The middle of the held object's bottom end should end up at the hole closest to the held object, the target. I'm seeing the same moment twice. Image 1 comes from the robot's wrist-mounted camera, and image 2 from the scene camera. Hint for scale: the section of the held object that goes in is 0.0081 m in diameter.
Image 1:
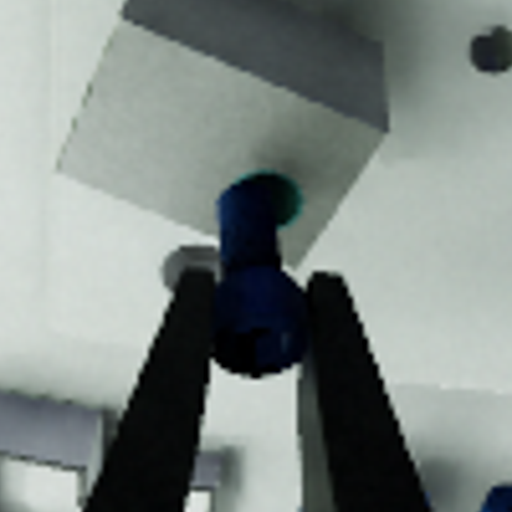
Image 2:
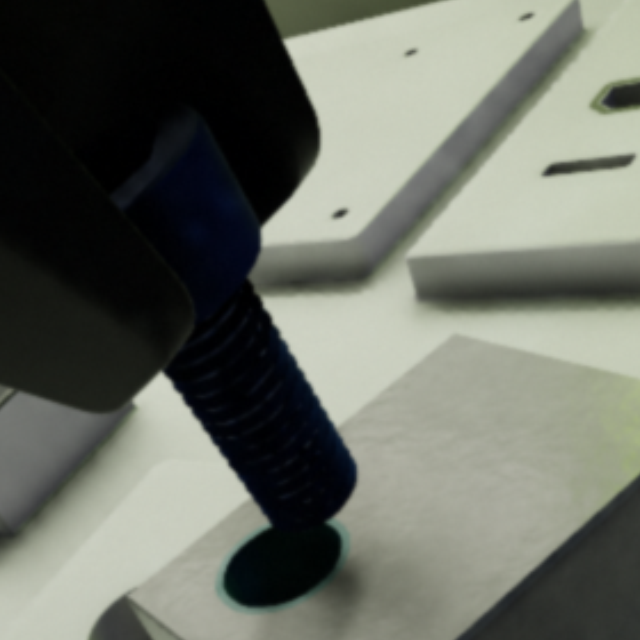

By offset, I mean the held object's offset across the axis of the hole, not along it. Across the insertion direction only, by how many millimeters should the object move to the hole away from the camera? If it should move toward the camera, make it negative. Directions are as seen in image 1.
+3.5 mm

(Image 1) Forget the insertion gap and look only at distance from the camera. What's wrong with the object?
Too close to the camera.

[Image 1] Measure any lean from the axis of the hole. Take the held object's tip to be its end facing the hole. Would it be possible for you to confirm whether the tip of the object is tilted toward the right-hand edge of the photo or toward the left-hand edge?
It is tilted toward the left-hand edge.

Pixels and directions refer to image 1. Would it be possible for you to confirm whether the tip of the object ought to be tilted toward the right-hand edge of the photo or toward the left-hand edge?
It ought to be tilted toward the right-hand edge.

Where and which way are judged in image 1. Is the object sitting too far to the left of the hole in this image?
Yes
